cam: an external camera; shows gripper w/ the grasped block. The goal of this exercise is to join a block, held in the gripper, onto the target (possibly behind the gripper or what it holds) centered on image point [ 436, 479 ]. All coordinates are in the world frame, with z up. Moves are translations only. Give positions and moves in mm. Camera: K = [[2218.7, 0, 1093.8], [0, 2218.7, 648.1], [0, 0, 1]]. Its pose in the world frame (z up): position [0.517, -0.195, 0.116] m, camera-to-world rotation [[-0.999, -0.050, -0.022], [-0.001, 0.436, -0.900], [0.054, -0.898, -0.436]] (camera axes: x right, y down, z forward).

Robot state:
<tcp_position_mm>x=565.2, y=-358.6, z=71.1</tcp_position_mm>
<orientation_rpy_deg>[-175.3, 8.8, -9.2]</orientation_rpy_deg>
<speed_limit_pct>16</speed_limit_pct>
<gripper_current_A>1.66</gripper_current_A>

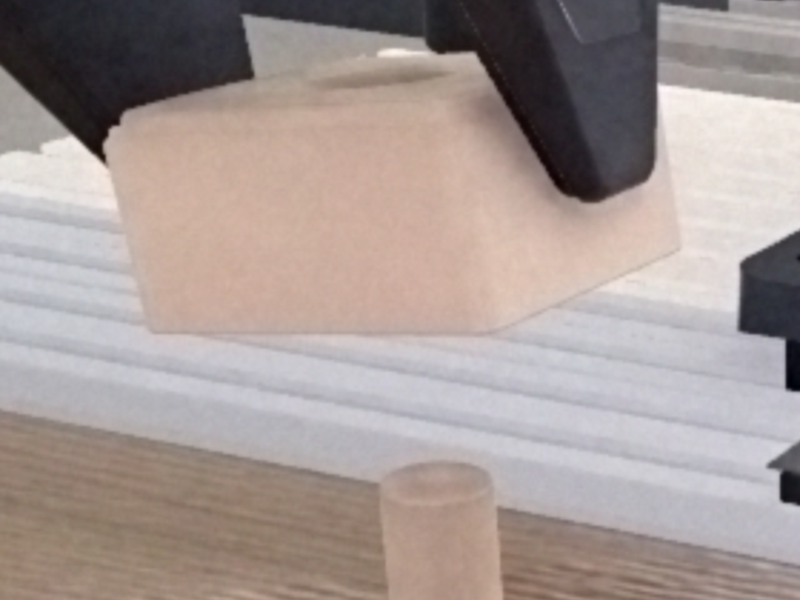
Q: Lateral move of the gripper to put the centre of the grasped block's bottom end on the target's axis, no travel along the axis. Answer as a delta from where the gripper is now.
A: x=0.0, y=2.1, z=0.0
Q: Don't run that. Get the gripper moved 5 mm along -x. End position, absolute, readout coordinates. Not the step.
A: x=560.2, y=-358.6, z=71.1
